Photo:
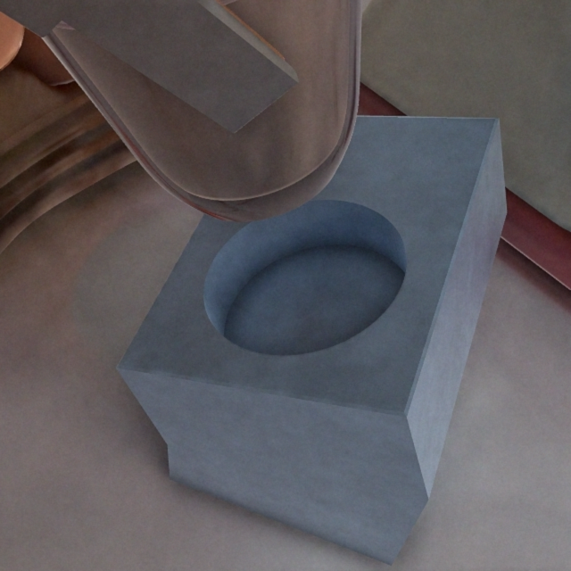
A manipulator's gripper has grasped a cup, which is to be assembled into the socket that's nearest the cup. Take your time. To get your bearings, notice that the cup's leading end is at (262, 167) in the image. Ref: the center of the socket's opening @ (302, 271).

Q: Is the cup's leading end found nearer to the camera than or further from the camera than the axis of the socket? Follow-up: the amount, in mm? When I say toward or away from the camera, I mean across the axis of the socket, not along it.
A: 5.2 mm further
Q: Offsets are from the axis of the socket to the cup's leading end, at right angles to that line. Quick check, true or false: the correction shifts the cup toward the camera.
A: True
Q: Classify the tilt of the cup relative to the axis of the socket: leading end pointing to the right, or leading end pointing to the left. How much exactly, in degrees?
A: 1.3° left
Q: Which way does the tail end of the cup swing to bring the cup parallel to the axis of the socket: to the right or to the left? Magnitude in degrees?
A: 1.3° left
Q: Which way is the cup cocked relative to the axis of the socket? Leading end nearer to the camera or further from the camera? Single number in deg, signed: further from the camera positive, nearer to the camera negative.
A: -0.4
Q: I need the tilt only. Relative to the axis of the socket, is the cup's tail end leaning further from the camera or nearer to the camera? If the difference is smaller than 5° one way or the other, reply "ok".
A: ok
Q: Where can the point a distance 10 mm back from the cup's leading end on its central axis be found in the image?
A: (251, 134)
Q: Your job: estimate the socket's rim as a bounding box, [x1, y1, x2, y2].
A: [204, 199, 406, 354]
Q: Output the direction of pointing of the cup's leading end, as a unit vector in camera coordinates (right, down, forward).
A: [0.23, 0.67, 0.71]
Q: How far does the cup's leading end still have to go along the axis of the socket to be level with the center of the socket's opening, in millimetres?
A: 33.2 mm
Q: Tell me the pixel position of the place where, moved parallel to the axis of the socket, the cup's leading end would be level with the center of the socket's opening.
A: (295, 260)
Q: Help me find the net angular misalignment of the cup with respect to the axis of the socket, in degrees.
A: 1.4
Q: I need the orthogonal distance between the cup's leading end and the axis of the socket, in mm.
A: 5.2
